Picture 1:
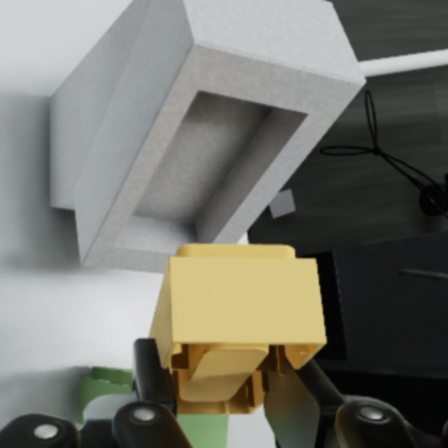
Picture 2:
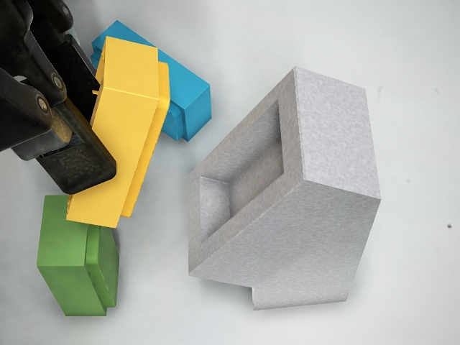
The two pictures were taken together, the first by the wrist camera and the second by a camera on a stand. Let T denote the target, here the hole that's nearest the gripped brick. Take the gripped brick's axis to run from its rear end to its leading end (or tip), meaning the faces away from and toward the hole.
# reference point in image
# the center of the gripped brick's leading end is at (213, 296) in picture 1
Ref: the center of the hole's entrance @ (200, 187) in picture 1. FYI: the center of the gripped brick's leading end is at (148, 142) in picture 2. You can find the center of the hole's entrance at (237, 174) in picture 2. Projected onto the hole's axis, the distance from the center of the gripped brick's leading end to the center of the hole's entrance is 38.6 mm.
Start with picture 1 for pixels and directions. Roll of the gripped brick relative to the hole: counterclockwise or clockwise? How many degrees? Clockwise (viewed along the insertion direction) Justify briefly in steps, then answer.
Across its leading end, its midline runs from (163, 296) to (264, 297)
Matched to the hole, that would run from (167, 290) to (258, 303)
So it's rolled about 17° counterclockwise
=> Counterclockwise, 17 degrees
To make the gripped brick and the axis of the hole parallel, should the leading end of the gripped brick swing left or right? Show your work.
Leading end at (213, 296)
20 mm back along its center line: (218, 370)
If it were straight, that would be at (229, 365)
The difference has a component of 11.6 px left
At about 4.08 px/mm, that's 11.6 / 4.08 = 2.8 mm
Its rear end leans asin(2.8 / 20) = 8° that way, so its leading end points right
=> Left
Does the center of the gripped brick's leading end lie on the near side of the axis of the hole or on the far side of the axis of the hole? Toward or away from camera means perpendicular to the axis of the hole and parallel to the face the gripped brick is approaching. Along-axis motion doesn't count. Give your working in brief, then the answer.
Picture 1: leading end at (213, 296), hole at (200, 187)
Picture 2: leading end at (148, 142), hole at (237, 174)
Let g be the gap along the axis, d the offset away from picture 1's camera, and s the offset to the right in picture 1
s ≈ -3.1 mm
In picture 1 it looks 28.0 mm out along the axis: 0.77 g + 0.64 d + 0.01 s = 28.0
In picture 2 it looks -3.6 mm across the axis (down is positive): 0.93 d + 0.37 s = -3.6
Solving: g = 38.6 mm, d = -2.6 mm
=> Near side
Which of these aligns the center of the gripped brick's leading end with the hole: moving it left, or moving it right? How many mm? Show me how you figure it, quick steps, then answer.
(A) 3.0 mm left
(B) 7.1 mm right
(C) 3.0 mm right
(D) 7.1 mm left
Leading end at (213, 296), hole at (200, 187)
Gap along the axis ≈ 38.6 mm
Pushed straight in, it lands at (188, 184)
Its miss has a component of 10.6 px left
Scale that way ≈ 3.48 px/mm
Offset = 10.6 / 3.48 = 3.0 mm
=> C
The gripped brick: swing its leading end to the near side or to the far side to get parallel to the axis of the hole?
Far side
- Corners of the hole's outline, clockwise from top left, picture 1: (198, 89), (308, 113), (201, 257), (112, 246)
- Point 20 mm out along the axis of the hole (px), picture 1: (213, 242)
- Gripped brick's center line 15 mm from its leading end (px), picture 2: (109, 134)
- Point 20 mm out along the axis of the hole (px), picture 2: (192, 163)
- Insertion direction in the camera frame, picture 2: [0.87, 0.22, 0.43]
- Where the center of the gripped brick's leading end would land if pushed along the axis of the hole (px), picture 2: (237, 165)
